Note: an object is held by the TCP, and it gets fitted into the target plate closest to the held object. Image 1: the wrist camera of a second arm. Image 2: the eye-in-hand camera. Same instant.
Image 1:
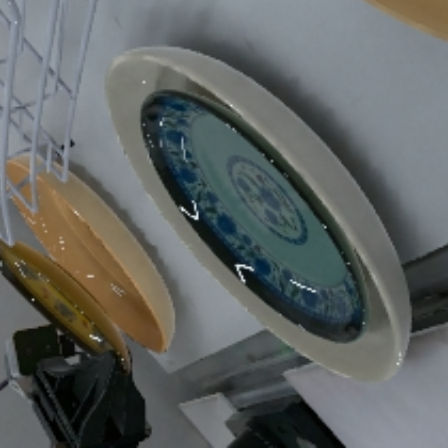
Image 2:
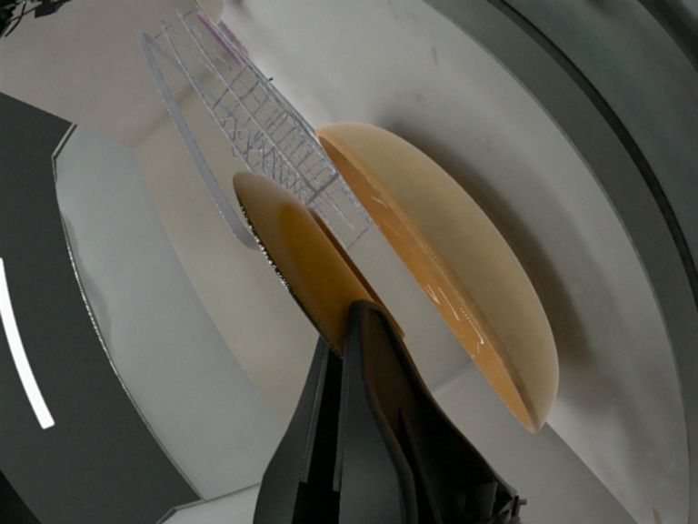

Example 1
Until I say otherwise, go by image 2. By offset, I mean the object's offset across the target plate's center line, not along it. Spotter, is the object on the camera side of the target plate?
Yes

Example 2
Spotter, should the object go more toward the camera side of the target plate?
No

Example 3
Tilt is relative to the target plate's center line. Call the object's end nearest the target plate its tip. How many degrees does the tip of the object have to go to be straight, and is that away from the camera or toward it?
7°, toward the camera

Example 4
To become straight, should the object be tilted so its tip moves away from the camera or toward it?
It should be tilted so its tip moves toward the camera.
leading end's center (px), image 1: x=71, y=287
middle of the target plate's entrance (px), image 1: x=81, y=258
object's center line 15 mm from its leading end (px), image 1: x=57, y=302
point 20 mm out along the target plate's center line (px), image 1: x=61, y=275
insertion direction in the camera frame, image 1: [0.69, -0.59, 0.42]
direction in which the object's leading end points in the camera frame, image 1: [0.62, -0.67, 0.42]
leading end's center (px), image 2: x=358, y=270
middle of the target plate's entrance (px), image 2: x=424, y=282
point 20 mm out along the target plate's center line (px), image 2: x=395, y=303
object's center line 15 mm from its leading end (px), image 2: x=335, y=287
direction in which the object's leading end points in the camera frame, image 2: [0.81, -0.59, 0.00]
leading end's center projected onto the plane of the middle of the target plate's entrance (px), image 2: x=397, y=242
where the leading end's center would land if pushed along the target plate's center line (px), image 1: x=97, y=266
